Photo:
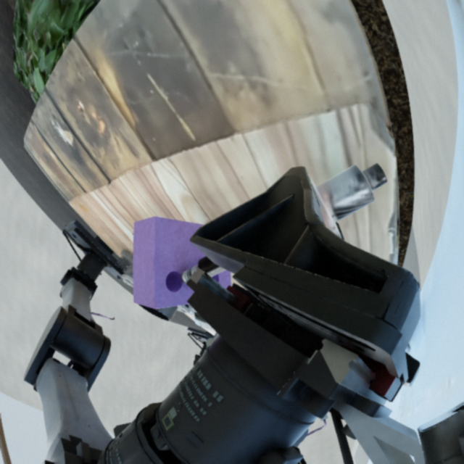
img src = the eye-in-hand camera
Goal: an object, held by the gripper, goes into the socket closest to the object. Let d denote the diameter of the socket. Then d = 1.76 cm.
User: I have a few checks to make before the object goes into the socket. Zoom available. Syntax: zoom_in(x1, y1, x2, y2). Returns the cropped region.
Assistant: zoom_in(130, 230, 230, 330)
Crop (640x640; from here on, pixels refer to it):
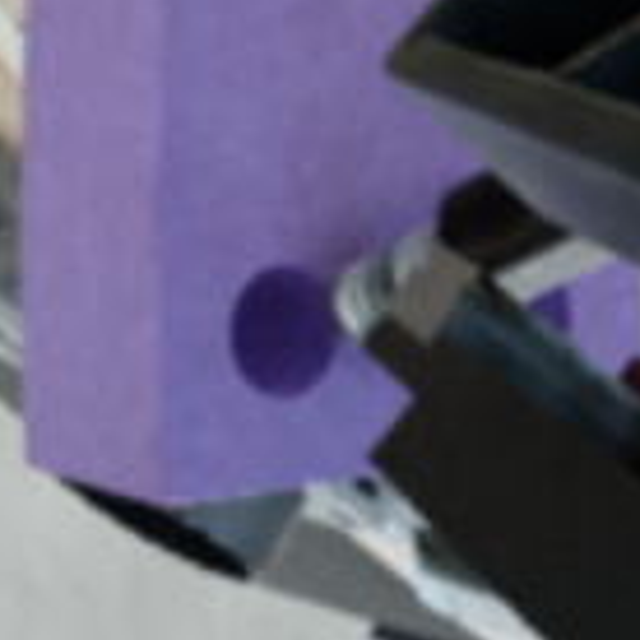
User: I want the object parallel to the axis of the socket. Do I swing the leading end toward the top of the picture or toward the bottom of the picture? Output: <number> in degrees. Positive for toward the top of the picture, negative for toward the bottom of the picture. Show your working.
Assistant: Leading end at (357, 309)
20 mm back along its center line: (463, 256)
If it were straight, that would be at (460, 316)
The difference has a component of 60.6 px toward the top of the picture
At about 7.94 px/mm, that's 60.6 / 7.94 = 7.6 mm
Its tail end leans asin(7.6 / 20) = 22° that way, so its leading end points toward the bottom of the picture
=> 22
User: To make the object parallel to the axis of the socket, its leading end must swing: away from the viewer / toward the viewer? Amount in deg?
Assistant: Away, 4°
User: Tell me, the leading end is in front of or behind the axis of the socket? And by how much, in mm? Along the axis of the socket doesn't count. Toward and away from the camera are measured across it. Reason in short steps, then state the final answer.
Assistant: Leading end at (357, 309), socket at (285, 332)
Gap along the axis ≈ 2.8 mm
Pushed straight in, it lands at (343, 309)
Its miss has a component of 57.0 px away from the viewer
Scale that way ≈ 5.84 px/mm
Offset = 57.0 / 5.84 = 9.8 mm
=> Behind, 9.8 mm
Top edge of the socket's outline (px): (289, 264)
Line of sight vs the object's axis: 49°
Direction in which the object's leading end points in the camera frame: [-0.78, 0.45, 0.43]
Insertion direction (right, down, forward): [-0.78, 0.10, 0.61]
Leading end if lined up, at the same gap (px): (298, 333)
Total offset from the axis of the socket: 10.4 mm
